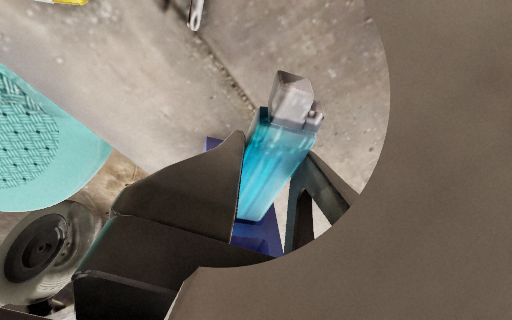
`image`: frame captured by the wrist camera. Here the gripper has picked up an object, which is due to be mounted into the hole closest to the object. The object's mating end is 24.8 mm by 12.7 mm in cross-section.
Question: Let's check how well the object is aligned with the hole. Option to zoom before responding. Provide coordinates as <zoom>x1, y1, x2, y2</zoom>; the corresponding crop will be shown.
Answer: <zoom>80, 70, 320, 310</zoom>
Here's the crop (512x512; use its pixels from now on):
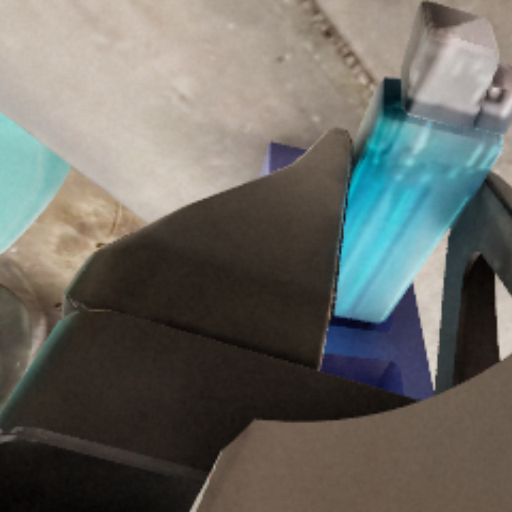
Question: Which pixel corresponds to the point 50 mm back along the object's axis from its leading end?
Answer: (405, 166)
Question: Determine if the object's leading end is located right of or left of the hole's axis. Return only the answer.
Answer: left
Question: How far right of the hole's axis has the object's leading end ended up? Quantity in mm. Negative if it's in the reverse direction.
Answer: -2
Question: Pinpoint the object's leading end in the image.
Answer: (339, 301)
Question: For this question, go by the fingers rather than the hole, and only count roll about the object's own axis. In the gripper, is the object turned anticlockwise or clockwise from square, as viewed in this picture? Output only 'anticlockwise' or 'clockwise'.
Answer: anticlockwise
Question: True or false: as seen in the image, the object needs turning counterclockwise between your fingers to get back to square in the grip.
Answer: False
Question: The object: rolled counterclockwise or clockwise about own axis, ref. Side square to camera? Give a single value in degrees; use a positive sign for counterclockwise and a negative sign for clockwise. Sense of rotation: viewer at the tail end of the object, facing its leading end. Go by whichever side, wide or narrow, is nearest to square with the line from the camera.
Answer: 21.1
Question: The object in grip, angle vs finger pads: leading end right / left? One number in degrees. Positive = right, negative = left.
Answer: 1.1
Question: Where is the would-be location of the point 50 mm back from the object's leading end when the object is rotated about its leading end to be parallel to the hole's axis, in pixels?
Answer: (416, 147)
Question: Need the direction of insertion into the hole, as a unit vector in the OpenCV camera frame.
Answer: [-0.35, 0.73, 0.58]
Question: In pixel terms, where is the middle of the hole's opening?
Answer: (344, 305)
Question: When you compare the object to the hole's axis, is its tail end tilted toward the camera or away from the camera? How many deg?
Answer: toward, 8.6°
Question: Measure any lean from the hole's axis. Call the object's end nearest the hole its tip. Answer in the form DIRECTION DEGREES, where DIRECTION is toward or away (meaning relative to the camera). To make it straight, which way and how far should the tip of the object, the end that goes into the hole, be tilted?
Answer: toward 8.6
